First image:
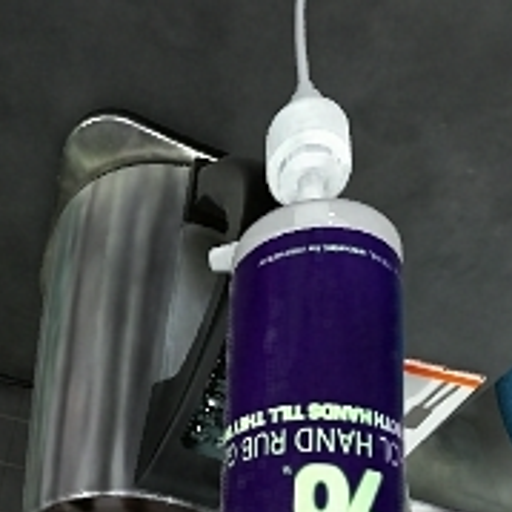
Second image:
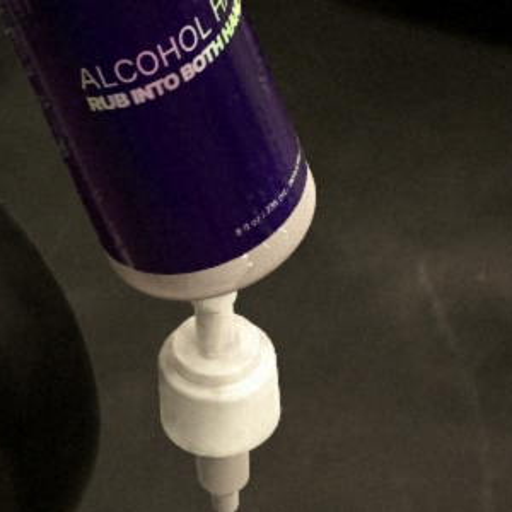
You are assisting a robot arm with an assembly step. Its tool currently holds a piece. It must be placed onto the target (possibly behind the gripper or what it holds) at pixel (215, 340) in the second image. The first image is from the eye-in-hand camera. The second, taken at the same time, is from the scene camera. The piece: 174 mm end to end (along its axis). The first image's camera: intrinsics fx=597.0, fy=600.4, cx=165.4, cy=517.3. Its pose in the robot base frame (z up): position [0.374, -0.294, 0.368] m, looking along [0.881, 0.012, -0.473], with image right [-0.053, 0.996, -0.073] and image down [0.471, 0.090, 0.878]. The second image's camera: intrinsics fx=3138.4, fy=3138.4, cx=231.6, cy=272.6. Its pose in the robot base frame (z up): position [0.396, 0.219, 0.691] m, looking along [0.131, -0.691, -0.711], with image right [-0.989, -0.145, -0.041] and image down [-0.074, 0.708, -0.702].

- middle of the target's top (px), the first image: (309, 184)
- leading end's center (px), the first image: (314, 251)
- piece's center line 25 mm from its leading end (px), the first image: (312, 328)
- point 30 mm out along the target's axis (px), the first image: (313, 246)
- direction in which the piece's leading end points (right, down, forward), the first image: [0.07, -0.97, 0.24]
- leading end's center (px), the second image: (215, 230)
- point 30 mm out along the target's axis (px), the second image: (209, 245)
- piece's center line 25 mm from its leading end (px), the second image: (180, 148)
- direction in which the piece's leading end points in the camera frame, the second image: [0.29, 0.69, 0.66]
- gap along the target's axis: 34 mm
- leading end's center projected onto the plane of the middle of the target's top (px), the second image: (222, 339)
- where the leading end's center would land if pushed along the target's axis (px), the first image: (309, 179)
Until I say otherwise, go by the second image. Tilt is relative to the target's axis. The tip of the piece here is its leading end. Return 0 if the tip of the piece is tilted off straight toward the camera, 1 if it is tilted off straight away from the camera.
0
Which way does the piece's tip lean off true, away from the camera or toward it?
Toward
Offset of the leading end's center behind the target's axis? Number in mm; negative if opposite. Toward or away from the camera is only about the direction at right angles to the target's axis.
0
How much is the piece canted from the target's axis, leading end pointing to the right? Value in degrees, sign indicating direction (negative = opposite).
+15
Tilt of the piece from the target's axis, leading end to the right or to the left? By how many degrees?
15° right
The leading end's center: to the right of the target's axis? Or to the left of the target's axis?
right
